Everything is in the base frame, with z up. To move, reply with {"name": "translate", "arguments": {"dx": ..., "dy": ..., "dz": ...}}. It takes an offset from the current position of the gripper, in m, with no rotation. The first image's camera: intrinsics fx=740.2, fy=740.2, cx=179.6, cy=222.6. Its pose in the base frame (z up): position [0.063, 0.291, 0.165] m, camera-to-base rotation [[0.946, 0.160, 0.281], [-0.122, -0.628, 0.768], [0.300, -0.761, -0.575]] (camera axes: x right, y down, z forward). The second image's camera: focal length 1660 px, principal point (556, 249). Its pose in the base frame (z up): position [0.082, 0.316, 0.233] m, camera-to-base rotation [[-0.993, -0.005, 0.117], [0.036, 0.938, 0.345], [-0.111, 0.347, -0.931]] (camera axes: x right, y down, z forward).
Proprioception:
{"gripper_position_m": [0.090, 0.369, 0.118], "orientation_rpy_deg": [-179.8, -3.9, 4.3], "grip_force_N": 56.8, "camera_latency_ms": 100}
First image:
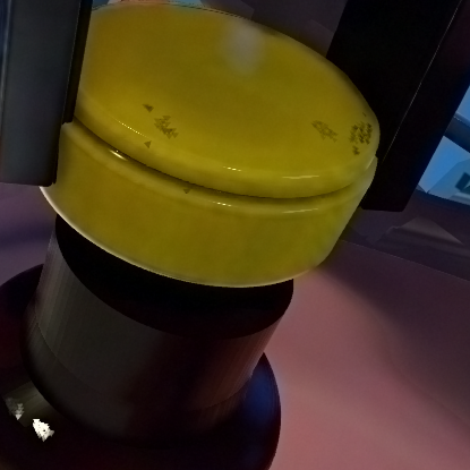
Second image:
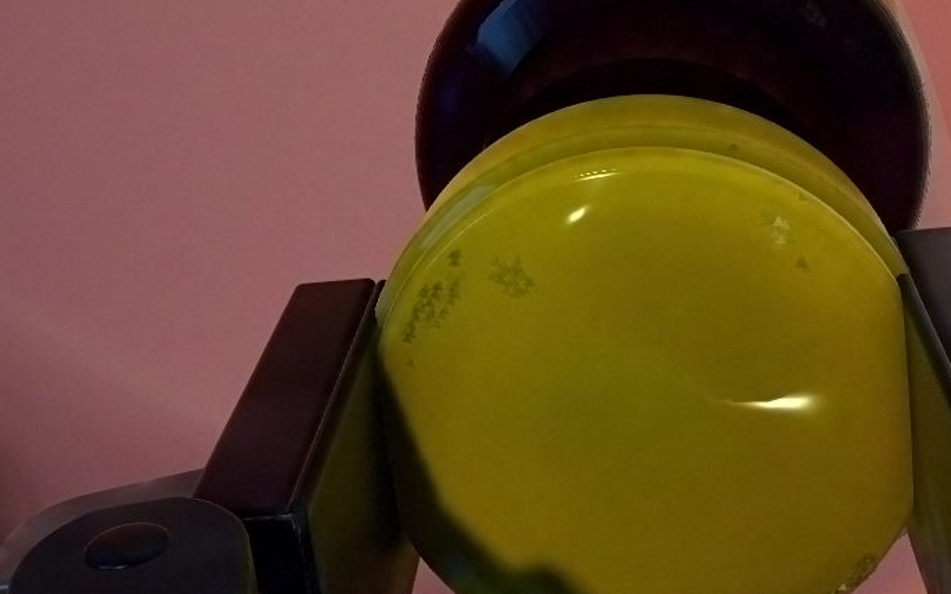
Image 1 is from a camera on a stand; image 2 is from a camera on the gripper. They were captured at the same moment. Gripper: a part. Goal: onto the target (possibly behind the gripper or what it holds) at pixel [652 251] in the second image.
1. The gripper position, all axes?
[0.090, 0.369, 0.118]
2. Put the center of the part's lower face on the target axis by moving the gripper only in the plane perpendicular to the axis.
{"name": "translate", "arguments": {"dx": 0.000, "dy": -0.005, "dz": 0.000}}
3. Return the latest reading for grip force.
56.8 N
